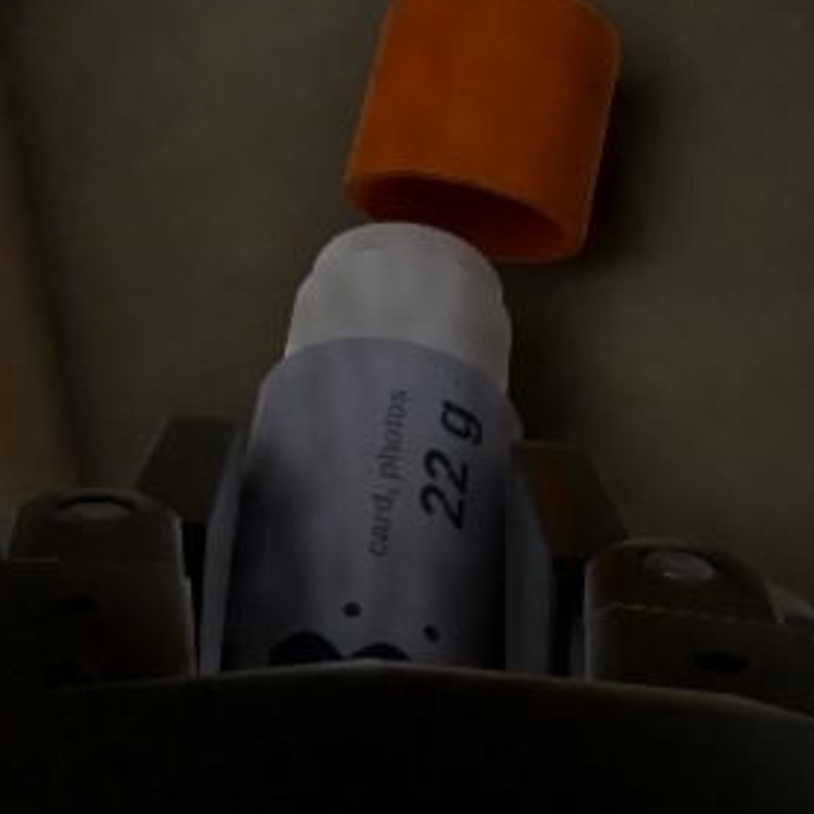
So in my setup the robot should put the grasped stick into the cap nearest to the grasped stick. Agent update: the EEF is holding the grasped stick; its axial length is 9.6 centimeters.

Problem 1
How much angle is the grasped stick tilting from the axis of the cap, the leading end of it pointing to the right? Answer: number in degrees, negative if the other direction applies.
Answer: -4
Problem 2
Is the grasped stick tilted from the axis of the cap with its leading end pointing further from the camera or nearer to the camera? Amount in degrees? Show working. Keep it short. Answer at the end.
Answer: If it were straight, the grasped stick would be seen about 75° from end-on
It's seen about 49° from end-on
Its tail end leans 75 - 49 = 26° nearer to the camera, so its leading end points further from the camera
So: Further, 26°
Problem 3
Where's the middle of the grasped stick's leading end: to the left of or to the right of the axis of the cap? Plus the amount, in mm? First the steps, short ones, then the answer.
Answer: Leading end at (406, 288), cap at (460, 219)
Gap along the axis ≈ 9.1 mm
Pushed straight in, it lands at (424, 211)
Its miss has a component of 37.5 px to the left
Scale that way ≈ 9.18 px/mm
Offset = 37.5 / 9.18 = 4.1 mm
So: Left, 4.1 mm
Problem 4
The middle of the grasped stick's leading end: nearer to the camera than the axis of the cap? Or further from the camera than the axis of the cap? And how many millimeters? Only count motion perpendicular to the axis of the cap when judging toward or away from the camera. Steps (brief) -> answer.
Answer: Leading end at (406, 288), cap at (460, 219)
Gap along the axis ≈ 9.1 mm
Pushed straight in, it lands at (424, 211)
Its miss has a component of 0.5 px further from the camera
Scale that way ≈ 2.74 px/mm
Offset = 0.5 / 2.74 = 0.2 mm
So: Further, 0.2 mm
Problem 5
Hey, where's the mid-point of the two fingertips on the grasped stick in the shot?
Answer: (368, 530)
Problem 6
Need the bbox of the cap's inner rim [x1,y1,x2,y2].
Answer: [354, 177, 569, 258]
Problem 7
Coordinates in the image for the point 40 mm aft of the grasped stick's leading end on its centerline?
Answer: (361, 614)
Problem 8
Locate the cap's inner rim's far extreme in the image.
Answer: (452, 249)
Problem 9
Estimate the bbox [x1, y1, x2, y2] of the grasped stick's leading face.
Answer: [312, 222, 502, 350]
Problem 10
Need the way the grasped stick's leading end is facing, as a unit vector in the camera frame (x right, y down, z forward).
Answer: [0.21, -0.65, 0.73]
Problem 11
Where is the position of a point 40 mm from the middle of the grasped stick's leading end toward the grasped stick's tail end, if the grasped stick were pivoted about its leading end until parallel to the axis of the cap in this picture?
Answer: (319, 662)
